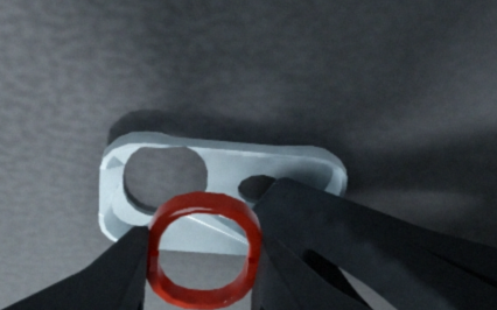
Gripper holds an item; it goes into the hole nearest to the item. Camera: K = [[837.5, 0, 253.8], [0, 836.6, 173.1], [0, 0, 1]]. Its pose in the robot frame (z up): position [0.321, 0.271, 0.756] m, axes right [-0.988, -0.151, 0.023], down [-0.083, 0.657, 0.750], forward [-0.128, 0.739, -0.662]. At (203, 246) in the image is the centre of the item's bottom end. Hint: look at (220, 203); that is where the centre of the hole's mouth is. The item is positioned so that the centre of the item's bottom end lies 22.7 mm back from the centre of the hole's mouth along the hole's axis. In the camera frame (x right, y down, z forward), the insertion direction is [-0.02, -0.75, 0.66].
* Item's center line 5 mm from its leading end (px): (202, 265)
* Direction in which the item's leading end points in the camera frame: [-0.02, -0.64, 0.77]
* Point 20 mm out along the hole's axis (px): (220, 278)
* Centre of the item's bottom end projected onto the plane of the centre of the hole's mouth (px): (205, 158)

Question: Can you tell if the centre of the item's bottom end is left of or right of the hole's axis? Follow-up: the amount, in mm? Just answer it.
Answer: Left, 3 mm

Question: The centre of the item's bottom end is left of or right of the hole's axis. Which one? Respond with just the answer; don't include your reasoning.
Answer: Left

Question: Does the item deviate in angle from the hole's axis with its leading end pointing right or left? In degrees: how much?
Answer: Right, 1 degree

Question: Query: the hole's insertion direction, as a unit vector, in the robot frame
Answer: [0.00, 0.00, -1.00]

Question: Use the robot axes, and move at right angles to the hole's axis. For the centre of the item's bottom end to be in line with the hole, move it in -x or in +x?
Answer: -x

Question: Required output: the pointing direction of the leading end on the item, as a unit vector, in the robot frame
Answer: [-0.03, 0.15, -0.99]

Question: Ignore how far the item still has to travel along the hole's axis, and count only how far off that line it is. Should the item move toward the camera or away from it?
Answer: away

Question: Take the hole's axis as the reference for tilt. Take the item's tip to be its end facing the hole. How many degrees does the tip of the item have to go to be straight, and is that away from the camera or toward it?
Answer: 9°, toward the camera
